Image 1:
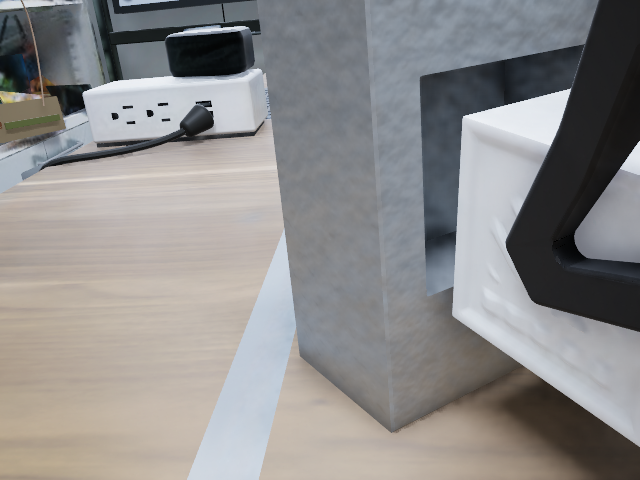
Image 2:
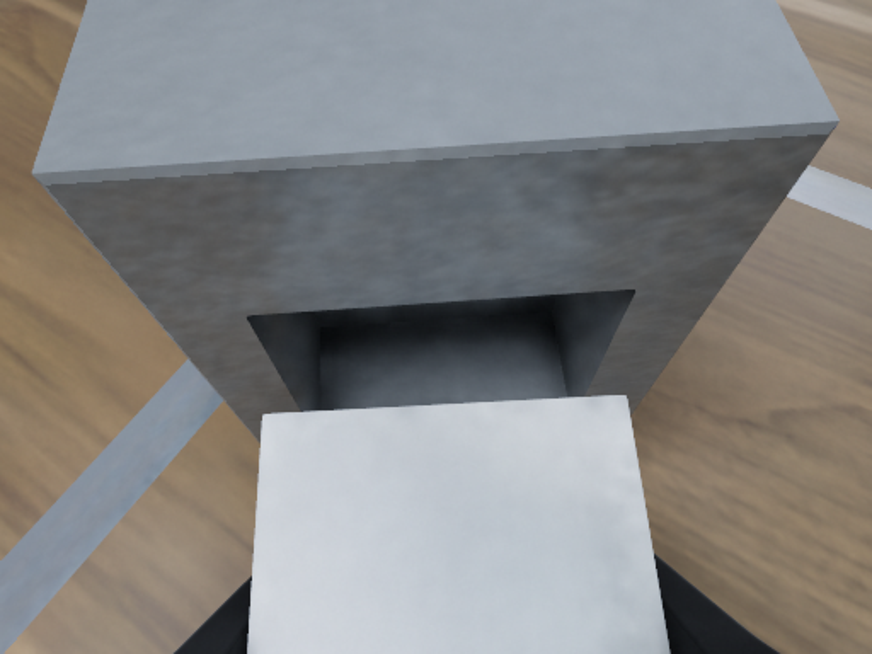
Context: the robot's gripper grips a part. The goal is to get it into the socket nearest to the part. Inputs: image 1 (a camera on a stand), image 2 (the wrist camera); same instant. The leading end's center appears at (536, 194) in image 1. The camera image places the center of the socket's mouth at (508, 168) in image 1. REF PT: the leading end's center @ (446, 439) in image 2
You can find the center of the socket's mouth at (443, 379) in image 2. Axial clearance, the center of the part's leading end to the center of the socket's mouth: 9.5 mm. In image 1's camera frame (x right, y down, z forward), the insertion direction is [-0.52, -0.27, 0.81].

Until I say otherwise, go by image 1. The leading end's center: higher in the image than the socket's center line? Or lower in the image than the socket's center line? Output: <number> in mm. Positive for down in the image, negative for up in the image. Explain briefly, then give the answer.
Leading end at (536, 194), socket at (508, 168)
Gap along the axis ≈ 9.5 mm
Pushed straight in, it lands at (507, 187)
Its miss has a component of 18.5 px down in the image
Scale that way ≈ 3.92 px/mm
Offset = 18.5 / 3.92 = 4.7 mm
Answer: 4.7
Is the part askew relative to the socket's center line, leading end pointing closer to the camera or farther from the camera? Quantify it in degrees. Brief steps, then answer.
Leading end at (536, 194)
20 mm back along its center line: (605, 223)
If it were straight, that would be at (607, 214)
The difference has a component of 1.0 px farther from the camera
At about 2.58 px/mm, that's 1.0 / 2.58 = 0.4 mm
Its tail end leans asin(0.4 / 20) = 1° that way, so its leading end points closer to the camera
Answer: Closer, 1°
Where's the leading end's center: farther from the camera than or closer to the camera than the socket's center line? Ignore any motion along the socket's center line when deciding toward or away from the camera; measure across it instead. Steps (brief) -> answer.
Image 1: leading end at (536, 194), socket at (508, 168)
Image 2: leading end at (446, 439), socket at (443, 379)
Let g be the gap along the axis, d the offset away from image 1's camera, and s the offset downward in image 1
s ≈ 4.7 mm
In image 1 it looks 8.3 mm out along the axis: 0.76 g + 0.65 d - 0.01 s = 8.3
In image 2 it looks -0.3 mm across the axis (right is positive): 0.91 d - 0.41 s = -0.3
Solving: g = 9.5 mm, d = 1.8 mm
Answer: Farther
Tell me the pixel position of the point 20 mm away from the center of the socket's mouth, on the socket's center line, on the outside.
(573, 183)
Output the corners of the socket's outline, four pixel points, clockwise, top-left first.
(419, 76), (587, 43), (575, 237), (426, 297)
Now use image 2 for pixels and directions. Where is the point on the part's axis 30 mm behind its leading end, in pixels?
(456, 620)
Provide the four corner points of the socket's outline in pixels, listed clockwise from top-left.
(245, 315), (637, 288), (572, 421), (317, 439)
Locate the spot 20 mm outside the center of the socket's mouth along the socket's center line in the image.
(452, 489)
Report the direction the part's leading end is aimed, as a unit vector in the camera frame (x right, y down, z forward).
[-0.05, -0.92, 0.38]
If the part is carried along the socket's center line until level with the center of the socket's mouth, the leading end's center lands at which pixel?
(443, 390)
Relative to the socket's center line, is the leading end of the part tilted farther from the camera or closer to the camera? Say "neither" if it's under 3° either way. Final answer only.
Closer
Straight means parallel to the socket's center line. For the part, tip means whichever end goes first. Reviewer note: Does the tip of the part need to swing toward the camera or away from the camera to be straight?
The tip needs to swing 6° away from the camera.
